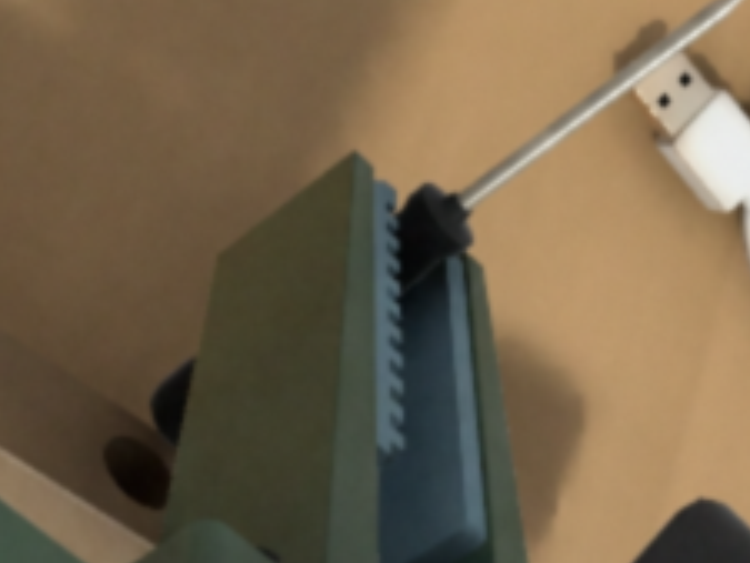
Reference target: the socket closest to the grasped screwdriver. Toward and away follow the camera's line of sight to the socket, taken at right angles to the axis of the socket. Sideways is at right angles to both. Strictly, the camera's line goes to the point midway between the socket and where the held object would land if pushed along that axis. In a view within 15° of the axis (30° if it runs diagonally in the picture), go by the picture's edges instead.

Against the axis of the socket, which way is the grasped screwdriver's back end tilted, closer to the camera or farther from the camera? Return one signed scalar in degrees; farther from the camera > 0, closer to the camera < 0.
-1
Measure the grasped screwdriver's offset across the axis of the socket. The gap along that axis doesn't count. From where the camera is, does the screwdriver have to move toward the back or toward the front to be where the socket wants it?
front
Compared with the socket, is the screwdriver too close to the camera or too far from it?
Too far
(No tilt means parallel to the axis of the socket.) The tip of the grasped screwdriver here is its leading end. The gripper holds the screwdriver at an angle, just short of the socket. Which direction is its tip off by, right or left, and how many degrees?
Left, 9 degrees
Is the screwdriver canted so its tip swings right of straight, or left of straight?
Left
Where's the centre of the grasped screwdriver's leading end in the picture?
[170, 424]
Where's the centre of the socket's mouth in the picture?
[140, 472]
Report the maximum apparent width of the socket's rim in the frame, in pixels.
90
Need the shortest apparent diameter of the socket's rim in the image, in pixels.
50
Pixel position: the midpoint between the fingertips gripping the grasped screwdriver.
[349, 266]
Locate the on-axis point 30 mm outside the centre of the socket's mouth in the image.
[288, 307]
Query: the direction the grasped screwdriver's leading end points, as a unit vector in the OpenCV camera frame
[-0.72, 0.62, 0.32]
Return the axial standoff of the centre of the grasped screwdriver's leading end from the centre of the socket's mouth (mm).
2
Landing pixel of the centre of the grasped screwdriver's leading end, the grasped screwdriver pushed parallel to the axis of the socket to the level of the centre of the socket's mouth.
[160, 434]
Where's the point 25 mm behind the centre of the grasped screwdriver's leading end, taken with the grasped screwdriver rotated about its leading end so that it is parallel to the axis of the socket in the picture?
[289, 291]
